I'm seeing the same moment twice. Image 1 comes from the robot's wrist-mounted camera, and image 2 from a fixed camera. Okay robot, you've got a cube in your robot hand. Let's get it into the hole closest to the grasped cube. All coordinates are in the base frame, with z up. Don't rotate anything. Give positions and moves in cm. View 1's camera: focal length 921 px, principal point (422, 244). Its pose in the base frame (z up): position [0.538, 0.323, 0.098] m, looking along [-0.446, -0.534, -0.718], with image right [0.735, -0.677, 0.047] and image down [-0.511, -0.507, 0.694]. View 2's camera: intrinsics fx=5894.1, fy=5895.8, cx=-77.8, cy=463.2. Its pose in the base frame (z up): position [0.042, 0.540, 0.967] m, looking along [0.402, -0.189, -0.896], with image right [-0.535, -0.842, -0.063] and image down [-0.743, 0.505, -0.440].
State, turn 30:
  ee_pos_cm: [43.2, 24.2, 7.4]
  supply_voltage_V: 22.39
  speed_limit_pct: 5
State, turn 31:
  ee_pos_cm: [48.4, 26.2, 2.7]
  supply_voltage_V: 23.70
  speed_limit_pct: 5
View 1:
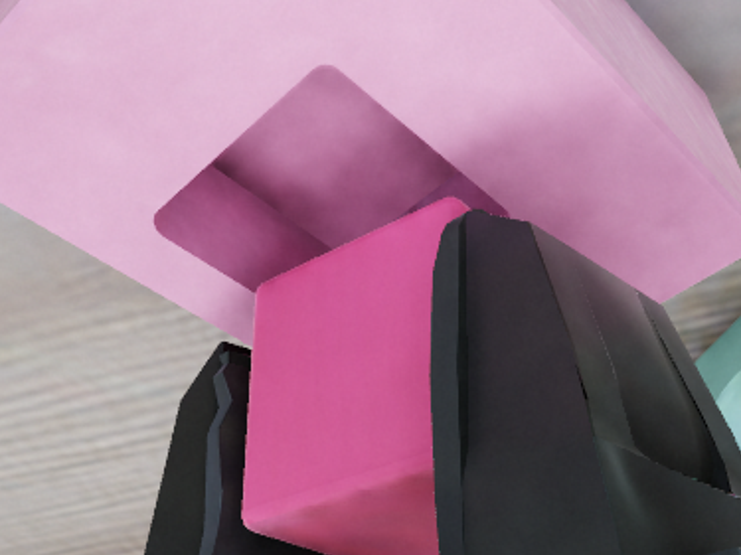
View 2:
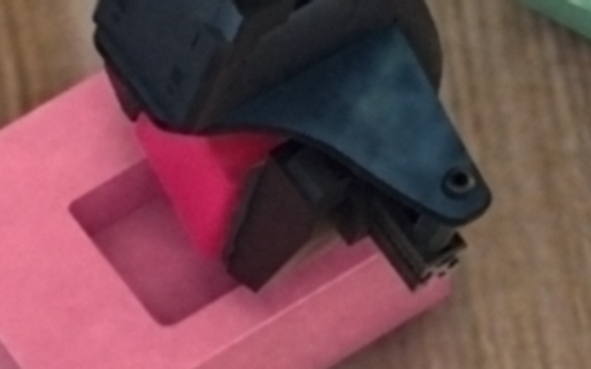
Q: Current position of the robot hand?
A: [48.4, 26.2, 2.7]
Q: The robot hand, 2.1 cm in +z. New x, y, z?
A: [48.4, 26.2, 4.8]
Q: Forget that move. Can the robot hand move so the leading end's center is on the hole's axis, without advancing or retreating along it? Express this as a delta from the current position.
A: [-0.2, 1.3, 0.0]
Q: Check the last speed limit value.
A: 5%
